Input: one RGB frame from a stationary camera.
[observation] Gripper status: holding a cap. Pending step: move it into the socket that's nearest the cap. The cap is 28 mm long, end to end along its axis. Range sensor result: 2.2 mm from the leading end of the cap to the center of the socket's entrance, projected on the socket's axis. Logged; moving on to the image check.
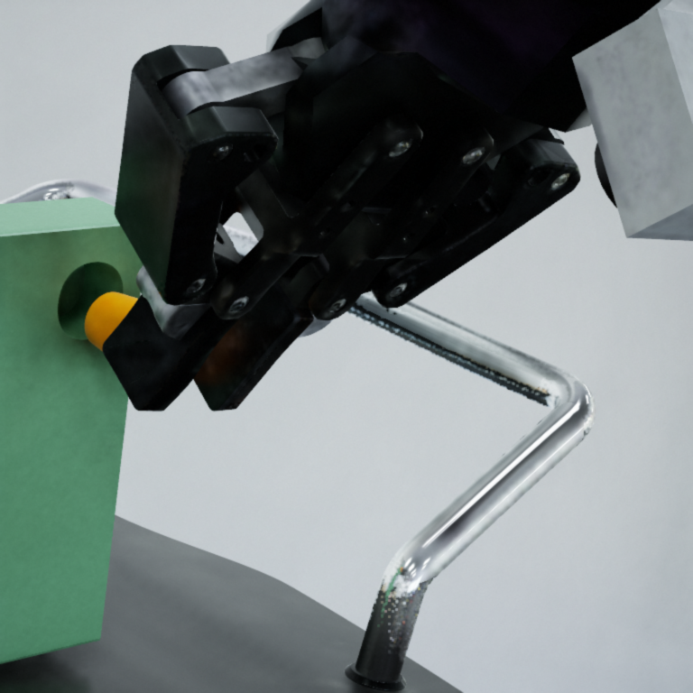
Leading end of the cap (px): [106, 318]
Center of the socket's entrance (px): [90, 300]
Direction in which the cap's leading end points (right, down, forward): [-0.69, -0.32, 0.65]
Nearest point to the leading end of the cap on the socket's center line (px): [96, 303]
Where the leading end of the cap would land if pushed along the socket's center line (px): [101, 316]

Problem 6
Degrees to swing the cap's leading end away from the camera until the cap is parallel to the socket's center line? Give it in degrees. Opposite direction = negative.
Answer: +1

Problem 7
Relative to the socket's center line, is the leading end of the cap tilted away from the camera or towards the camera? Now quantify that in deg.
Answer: 1° towards

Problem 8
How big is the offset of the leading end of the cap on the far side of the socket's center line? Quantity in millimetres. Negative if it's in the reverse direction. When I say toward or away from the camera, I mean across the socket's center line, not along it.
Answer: +6
